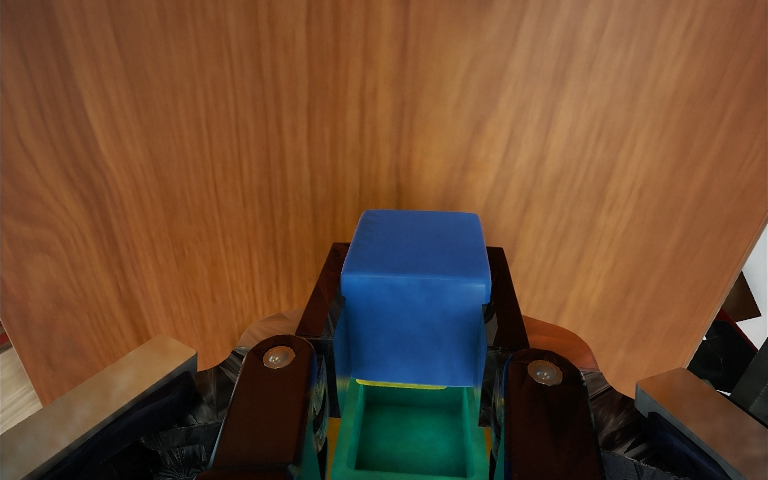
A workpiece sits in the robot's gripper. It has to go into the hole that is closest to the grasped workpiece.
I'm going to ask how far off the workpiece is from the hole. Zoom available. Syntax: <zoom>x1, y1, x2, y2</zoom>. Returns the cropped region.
<zoom>250, 110, 620, 480</zoom>
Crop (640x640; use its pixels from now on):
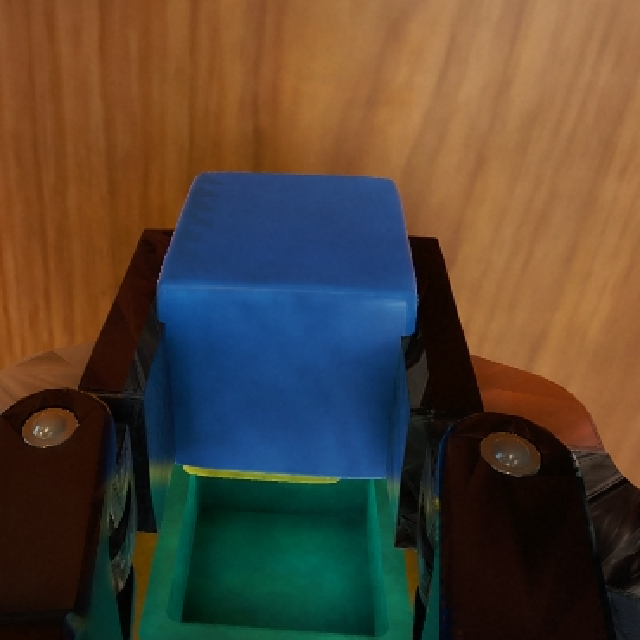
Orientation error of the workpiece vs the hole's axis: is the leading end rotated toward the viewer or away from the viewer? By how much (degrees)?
away, 1 deg
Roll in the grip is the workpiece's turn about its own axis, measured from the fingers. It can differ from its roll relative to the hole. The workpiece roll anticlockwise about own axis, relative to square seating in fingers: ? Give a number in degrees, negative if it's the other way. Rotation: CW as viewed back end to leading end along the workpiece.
-1
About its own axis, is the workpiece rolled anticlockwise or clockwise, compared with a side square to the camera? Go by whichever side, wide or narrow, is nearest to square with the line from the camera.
clockwise
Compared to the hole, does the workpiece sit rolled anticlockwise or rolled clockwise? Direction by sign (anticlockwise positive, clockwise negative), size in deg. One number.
-1
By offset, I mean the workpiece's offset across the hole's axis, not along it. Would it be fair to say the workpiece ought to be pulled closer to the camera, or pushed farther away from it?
pushed
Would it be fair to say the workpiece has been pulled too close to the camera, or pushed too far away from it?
pulled
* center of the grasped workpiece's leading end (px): (284, 397)
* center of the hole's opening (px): (279, 531)
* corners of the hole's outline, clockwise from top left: (194, 450), (371, 459), (390, 637), (164, 620)
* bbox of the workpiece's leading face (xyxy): [167, 328, 393, 488]
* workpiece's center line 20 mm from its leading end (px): (287, 287)
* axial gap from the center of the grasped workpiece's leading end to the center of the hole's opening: 33.6 mm
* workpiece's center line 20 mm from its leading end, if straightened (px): (286, 286)
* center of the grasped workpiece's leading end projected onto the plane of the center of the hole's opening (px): (281, 547)
